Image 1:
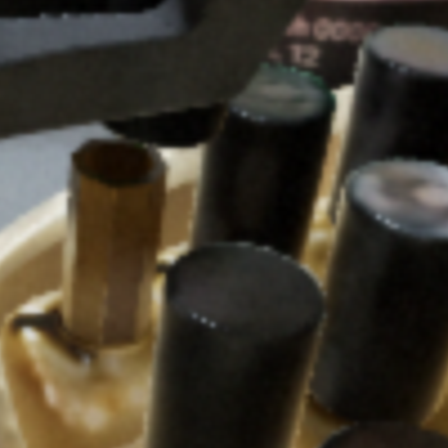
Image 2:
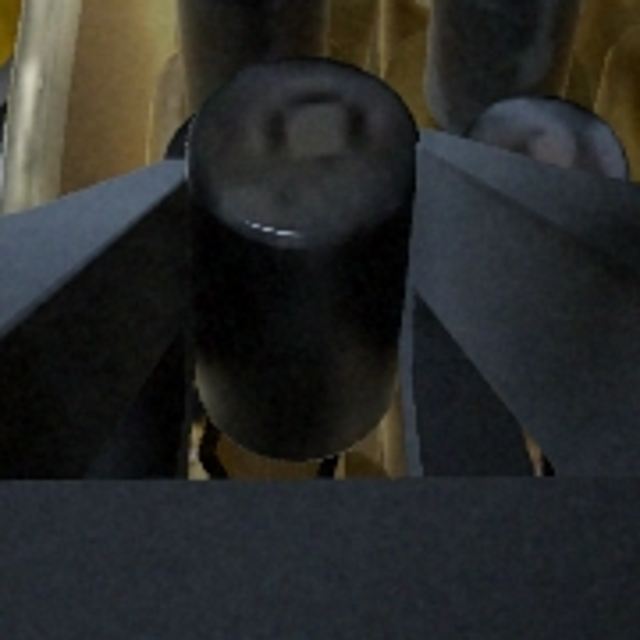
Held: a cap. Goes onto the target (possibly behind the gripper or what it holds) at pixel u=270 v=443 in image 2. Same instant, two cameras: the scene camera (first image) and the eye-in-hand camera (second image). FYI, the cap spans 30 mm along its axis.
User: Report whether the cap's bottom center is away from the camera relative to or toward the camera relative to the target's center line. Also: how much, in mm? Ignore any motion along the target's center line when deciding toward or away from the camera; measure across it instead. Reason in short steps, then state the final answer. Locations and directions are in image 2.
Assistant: Image 2: bottom at (298, 373), target at (270, 443)
Image 1: bottom at (154, 118), target at (118, 160)
Let g be the gap along the axis, d the offset away from image 2's camera, and s the offset to the right in image 2
s ≈ 2.4 mm
In image 2 it looks 5.0 mm out along the axis: 0.38 g + 0.93 d - 0.02 s = 5.0
In image 1 it looks 5.5 mm out along the axis: 0.84 g + 0.33 d - 0.43 s = 5.5
Solving: g = 6.7 mm, d = 2.7 mm
=> 2.7 mm away
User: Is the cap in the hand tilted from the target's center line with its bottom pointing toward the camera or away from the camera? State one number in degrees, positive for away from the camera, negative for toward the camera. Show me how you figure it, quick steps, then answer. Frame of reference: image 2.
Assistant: If it were straight, the cap would be seen about 24° from end-on
It's seen about 30° from end-on
Its upper end leans 30 - 24 = 6° away from the camera, so its bottom points toward the camera
=> -6
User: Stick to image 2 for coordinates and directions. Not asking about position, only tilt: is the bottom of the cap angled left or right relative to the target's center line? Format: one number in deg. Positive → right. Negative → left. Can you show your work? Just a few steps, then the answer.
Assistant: Bottom at (298, 373)
20 mm back along its center line: (302, 224)
If it were straight, that would be at (295, 249)
The difference has a component of 8.5 px right
At about 14.44 px/mm, that's 8.5 / 14.44 = 0.6 mm
Its upper end leans asin(0.6 / 20) = 2° that way, so its bottom points left
=> -2
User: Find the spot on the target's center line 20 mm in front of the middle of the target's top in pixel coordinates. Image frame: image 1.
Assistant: (132, 14)
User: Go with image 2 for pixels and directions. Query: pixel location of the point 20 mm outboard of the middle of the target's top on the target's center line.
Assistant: (264, 331)
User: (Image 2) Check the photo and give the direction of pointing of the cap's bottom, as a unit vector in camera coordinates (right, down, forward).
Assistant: [-0.06, 0.72, 0.69]
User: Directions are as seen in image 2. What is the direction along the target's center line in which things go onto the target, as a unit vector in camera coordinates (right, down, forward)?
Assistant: [-0.04, 0.65, 0.76]
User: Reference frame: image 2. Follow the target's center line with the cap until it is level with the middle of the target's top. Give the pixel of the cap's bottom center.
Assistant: (299, 408)
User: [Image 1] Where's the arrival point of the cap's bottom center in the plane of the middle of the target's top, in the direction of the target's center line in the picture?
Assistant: (149, 164)
